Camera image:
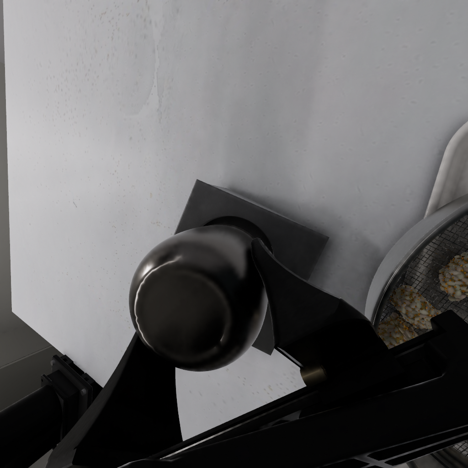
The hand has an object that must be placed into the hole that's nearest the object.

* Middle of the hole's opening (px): (228, 261)
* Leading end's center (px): (222, 268)
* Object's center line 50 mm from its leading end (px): (200, 295)
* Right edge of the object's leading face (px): (267, 270)
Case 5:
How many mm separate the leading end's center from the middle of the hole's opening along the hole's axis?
Can't tell exactly from nearly end-on: probably 0 to 12 mm. A side view would settle it.
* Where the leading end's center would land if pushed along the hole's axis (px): (223, 266)
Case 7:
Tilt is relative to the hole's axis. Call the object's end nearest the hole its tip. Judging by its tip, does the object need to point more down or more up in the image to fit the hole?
down
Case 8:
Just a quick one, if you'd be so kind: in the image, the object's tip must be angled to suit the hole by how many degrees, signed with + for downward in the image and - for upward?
+5°
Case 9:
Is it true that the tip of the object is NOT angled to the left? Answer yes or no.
yes
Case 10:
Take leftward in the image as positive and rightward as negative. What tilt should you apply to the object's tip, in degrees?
4°
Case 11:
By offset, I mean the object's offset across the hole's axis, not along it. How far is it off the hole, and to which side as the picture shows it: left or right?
3.4 mm to the left
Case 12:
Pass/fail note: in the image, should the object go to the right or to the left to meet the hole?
To the right
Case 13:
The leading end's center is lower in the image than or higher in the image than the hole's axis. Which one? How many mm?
Lower, 4.0 mm
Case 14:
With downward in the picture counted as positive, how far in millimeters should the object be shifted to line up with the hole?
-4.0 mm
